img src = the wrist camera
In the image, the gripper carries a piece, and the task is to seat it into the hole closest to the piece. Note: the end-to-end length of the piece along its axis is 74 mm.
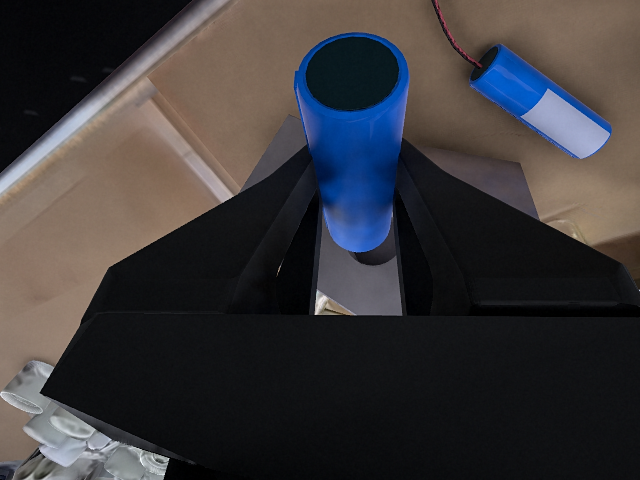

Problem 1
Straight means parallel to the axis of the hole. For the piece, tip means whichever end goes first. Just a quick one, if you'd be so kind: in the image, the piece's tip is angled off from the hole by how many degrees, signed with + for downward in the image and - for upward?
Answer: +6°
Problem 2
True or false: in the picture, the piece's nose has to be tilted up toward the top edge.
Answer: True
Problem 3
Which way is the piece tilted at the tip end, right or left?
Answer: Left
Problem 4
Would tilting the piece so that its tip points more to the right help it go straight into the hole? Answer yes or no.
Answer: yes
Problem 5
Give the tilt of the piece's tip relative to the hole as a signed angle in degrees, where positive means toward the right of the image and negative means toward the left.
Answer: -12°
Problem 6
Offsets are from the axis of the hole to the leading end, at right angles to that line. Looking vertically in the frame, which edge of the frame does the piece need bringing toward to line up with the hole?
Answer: The top edge
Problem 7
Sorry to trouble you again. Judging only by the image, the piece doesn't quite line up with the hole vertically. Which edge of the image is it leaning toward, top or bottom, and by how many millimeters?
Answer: Bottom, 4.8 mm
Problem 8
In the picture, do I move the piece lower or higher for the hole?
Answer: Move it higher in the picture.
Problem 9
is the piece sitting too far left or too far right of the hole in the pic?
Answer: too far right
